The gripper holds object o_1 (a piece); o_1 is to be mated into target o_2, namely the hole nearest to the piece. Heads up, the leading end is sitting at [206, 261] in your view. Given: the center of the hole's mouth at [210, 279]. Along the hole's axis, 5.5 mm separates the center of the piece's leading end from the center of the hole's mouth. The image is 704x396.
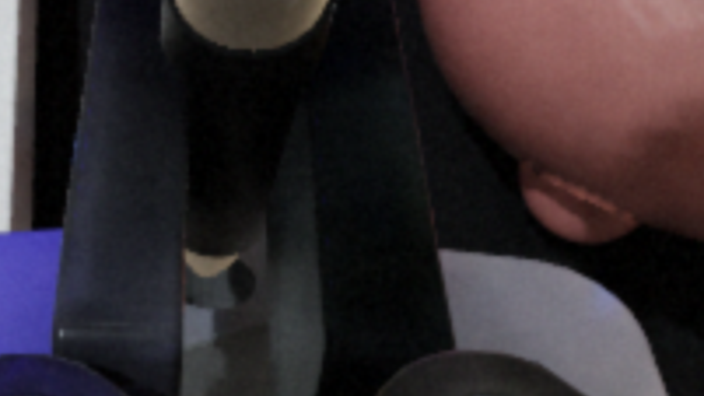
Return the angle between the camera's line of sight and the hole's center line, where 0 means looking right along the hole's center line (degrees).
50.7 degrees
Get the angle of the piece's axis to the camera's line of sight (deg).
18.4 degrees
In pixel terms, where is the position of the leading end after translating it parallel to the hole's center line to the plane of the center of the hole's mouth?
[203, 297]
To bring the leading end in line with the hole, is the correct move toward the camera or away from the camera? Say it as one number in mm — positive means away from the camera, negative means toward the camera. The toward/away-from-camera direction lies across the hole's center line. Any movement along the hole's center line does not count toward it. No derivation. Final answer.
+3.5
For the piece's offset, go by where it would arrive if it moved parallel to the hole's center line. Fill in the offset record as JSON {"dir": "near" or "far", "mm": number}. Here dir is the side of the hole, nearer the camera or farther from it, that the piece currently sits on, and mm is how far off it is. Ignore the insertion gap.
{"dir": "near", "mm": 3.5}
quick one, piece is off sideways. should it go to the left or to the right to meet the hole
to the right
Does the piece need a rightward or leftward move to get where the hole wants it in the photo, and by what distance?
Rightward, 0.7 mm
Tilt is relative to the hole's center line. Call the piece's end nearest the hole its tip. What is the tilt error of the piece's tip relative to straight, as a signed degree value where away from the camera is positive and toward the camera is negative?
+33.3°
